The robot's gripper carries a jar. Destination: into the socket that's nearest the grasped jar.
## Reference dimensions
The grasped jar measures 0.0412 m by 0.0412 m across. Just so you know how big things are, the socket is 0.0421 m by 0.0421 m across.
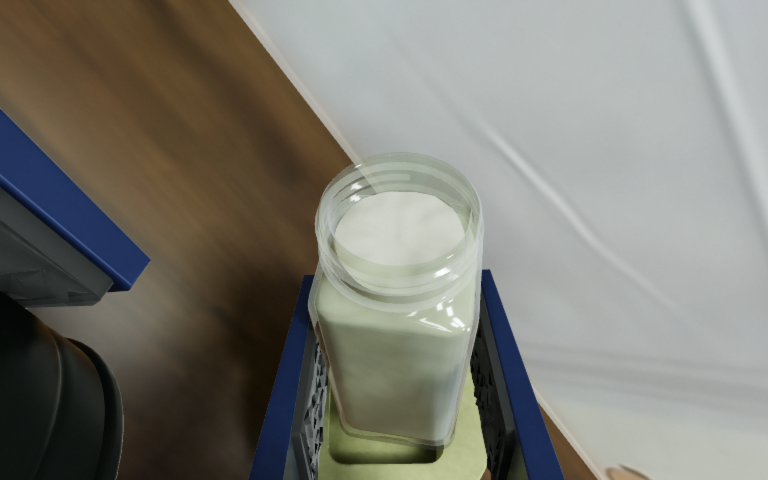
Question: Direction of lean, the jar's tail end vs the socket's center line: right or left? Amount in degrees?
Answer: 8° left

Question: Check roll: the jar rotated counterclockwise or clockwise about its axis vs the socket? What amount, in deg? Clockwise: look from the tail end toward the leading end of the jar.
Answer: 11° clockwise

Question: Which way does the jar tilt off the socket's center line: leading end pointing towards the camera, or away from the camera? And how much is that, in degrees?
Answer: 3° towards

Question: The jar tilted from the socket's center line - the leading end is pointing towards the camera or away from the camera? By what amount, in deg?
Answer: 3° towards

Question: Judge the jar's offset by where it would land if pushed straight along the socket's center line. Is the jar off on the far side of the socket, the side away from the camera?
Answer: Yes

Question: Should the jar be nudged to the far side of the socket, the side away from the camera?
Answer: No

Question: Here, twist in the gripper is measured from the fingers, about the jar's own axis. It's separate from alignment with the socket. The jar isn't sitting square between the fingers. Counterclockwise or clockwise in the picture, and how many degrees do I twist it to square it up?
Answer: Counterclockwise, 10°

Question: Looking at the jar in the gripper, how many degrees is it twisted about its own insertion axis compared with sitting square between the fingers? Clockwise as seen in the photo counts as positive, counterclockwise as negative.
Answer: 10°
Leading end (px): [402, 387]
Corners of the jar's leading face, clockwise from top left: [358, 331], [461, 344], [453, 453], [336, 434]
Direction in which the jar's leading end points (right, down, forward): [0.03, 0.63, 0.78]
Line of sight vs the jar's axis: 22°
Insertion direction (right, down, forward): [-0.08, 0.56, 0.83]
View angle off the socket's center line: 16°
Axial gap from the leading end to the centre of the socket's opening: 5.9 mm
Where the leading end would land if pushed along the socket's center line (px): [400, 392]
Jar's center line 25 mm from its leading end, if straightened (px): [410, 363]
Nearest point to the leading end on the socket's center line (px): [386, 399]
